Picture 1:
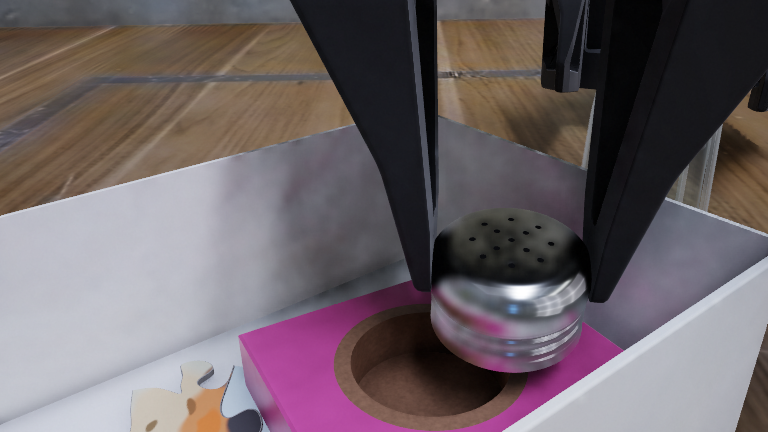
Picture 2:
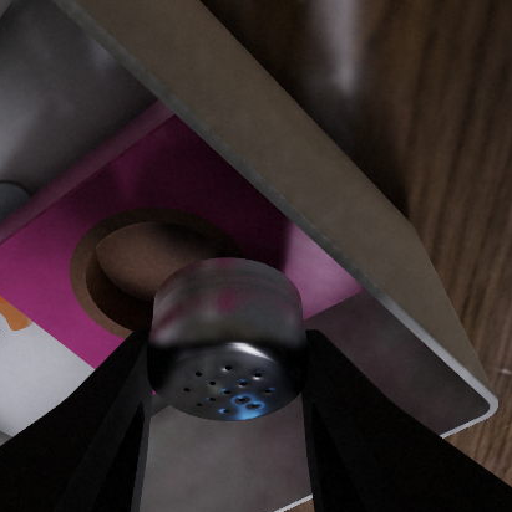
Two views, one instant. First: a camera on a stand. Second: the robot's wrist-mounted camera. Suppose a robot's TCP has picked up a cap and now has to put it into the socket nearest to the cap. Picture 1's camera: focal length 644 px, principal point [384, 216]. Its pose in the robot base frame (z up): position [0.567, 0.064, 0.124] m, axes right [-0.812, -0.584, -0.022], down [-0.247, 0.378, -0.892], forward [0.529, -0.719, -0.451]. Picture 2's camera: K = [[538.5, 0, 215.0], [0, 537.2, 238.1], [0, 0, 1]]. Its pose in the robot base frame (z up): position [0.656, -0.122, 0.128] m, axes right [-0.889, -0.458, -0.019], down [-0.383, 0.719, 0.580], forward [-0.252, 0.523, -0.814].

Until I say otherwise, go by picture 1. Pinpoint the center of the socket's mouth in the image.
[430, 358]
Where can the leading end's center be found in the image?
[504, 316]
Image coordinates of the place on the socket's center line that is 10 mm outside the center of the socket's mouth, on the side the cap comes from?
[430, 323]
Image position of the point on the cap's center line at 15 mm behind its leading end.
[509, 264]
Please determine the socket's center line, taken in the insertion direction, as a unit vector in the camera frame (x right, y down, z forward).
[0.02, 0.89, 0.45]
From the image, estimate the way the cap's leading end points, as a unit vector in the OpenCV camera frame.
[0.04, 0.82, 0.56]
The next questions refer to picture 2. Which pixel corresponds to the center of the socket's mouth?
[160, 284]
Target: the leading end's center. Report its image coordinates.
[227, 308]
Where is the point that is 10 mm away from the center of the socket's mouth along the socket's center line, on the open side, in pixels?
[156, 311]
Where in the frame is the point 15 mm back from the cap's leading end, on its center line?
[227, 365]
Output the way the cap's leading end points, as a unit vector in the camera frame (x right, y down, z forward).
[0.02, -0.68, 0.73]
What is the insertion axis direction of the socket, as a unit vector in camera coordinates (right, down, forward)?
[0.02, -0.58, 0.81]
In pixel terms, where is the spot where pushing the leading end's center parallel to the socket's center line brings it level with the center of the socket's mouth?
[227, 276]
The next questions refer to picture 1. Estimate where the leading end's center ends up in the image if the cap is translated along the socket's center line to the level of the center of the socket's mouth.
[501, 357]
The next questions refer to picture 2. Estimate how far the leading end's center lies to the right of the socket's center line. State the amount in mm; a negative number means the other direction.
16.2
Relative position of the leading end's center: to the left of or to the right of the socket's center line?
right
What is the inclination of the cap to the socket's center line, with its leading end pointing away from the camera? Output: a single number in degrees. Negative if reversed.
-7.6
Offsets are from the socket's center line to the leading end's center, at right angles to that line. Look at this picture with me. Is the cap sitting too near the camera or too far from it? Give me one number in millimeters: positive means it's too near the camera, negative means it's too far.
+4.0 mm
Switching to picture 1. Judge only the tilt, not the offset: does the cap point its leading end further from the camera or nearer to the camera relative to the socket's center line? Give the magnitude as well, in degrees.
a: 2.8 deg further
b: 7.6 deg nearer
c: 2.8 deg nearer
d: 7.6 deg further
d
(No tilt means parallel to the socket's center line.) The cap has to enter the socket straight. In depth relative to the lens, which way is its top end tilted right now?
Toward the lens
